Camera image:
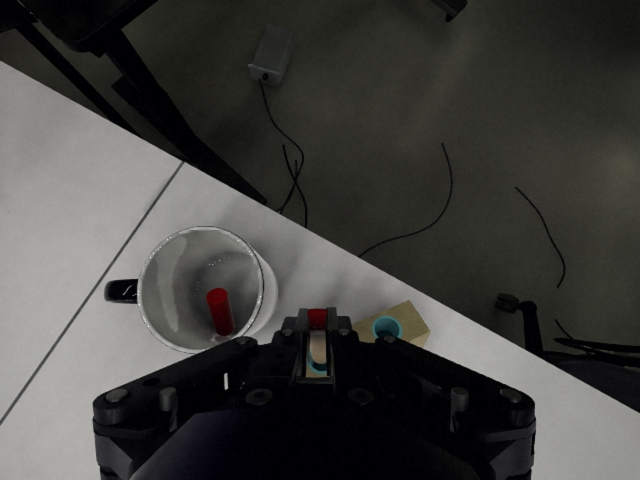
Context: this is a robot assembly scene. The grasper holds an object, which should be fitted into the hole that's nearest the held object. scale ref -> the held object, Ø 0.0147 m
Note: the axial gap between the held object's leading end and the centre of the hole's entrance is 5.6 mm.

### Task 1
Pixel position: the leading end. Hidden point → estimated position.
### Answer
(321, 353)
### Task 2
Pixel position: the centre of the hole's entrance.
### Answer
(322, 358)
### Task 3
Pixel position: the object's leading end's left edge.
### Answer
(311, 354)
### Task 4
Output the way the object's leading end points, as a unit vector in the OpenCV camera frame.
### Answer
[0.03, 0.51, 0.86]
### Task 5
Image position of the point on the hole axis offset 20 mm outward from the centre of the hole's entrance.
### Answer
(320, 347)
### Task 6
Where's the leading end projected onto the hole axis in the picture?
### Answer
(321, 355)
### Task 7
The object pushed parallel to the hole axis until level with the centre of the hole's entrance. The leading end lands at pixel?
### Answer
(321, 355)
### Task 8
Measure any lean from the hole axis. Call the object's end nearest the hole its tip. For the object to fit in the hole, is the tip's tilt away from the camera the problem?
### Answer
Yes
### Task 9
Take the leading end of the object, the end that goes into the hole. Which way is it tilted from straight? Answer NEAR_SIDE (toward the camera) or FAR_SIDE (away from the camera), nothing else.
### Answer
FAR_SIDE
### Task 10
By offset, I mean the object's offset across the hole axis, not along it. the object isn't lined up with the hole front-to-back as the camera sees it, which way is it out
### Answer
back, away from the camera
